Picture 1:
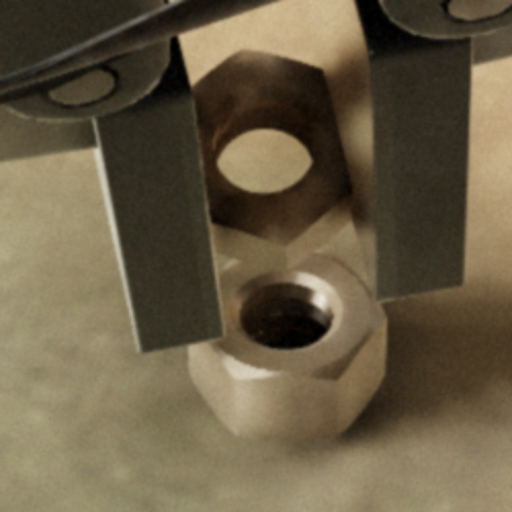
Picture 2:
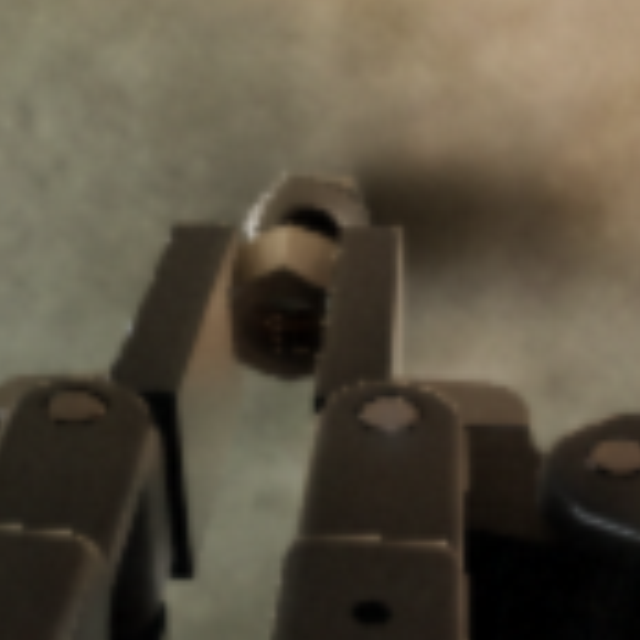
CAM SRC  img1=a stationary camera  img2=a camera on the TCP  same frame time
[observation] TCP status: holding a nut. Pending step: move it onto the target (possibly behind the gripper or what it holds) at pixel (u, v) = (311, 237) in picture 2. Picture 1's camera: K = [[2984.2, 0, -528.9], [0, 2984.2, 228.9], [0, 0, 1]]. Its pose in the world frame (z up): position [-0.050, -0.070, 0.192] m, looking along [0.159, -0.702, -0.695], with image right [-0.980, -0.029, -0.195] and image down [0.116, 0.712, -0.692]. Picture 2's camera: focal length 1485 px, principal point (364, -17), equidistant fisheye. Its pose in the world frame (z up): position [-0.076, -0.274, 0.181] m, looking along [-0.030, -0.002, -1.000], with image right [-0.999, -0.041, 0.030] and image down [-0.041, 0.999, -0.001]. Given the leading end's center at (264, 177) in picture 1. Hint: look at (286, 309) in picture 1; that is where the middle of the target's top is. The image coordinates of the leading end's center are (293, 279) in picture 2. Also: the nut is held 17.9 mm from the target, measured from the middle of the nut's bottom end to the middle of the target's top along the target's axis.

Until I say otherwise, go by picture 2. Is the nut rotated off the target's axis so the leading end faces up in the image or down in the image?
Up
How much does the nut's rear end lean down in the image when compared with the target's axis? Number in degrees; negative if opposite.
27
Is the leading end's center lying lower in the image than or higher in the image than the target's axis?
Lower
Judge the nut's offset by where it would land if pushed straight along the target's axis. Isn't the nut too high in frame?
No
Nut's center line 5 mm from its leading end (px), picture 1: (264, 158)
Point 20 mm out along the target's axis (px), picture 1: (284, 140)
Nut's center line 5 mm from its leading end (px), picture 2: (288, 308)
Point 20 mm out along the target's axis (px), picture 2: (310, 268)
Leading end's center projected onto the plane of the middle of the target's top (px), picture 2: (295, 251)
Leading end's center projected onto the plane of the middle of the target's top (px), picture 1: (266, 327)
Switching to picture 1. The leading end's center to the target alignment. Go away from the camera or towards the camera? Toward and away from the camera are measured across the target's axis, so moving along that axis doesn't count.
Away
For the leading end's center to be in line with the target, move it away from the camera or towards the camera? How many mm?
Away, 2.0 mm
